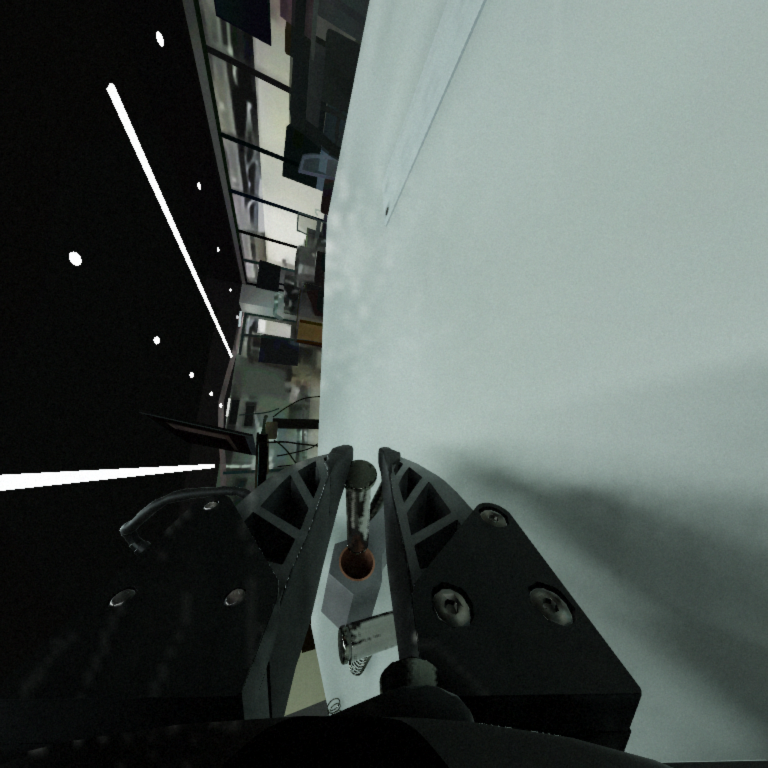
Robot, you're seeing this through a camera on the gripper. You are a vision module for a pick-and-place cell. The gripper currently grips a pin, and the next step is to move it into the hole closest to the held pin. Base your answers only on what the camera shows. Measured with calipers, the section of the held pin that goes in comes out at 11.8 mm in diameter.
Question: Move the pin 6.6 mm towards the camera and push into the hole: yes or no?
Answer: No. Tilt the pin's tail end 6.6° right and 12.5° away from the camera, pivoting on its leading end. Then make that move, and push it straight in.

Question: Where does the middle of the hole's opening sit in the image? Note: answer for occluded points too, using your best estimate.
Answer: (357, 561)

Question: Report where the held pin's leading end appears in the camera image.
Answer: (357, 544)

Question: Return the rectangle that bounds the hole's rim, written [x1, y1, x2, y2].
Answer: [340, 545, 373, 579]

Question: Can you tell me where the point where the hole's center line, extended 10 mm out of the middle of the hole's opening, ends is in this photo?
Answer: (360, 548)

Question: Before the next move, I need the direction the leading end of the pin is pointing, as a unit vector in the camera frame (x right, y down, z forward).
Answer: [-0.06, 0.87, 0.49]

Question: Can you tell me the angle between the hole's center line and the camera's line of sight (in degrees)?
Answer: 35.8°

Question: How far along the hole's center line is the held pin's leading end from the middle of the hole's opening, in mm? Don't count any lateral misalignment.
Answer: 4.0 mm

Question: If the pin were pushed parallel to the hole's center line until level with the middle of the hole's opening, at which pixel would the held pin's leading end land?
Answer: (356, 549)

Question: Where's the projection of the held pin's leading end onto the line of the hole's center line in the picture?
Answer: (358, 556)
